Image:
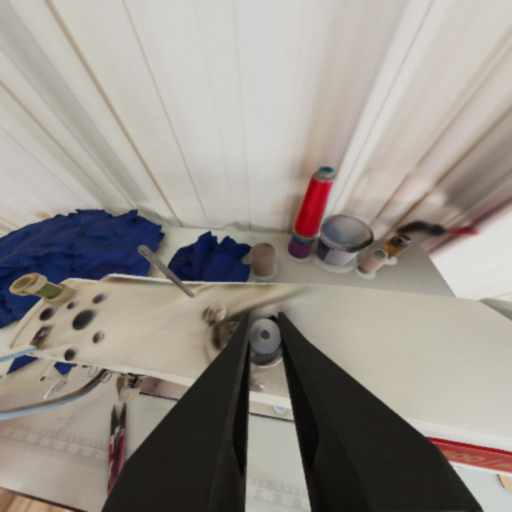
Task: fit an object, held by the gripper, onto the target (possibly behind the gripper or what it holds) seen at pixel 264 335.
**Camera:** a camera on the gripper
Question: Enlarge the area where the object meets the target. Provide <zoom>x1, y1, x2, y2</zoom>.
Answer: <zoom>190, 300, 290, 400</zoom>
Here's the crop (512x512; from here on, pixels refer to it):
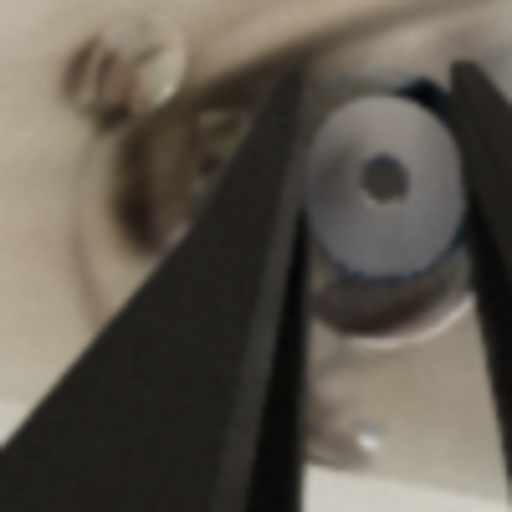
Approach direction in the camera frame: [0.03, 0.58, 0.82]
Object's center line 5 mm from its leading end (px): x=383, y=185
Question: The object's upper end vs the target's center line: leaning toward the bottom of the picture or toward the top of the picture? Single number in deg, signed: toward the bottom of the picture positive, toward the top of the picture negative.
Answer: -3
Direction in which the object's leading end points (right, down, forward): [0.04, 0.62, 0.79]
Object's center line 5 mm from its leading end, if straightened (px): x=384, y=187
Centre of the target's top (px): x=381, y=180
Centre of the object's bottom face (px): x=383, y=192
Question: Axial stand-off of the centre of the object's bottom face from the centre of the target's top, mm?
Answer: Can't tell exactly from nearly end-on: about 0 to 4 mm. A look from the side would settle it.
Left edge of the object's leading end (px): x=307, y=193
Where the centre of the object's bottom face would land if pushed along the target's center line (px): x=383, y=193
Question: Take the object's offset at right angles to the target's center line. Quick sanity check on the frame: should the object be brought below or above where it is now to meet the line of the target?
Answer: Above
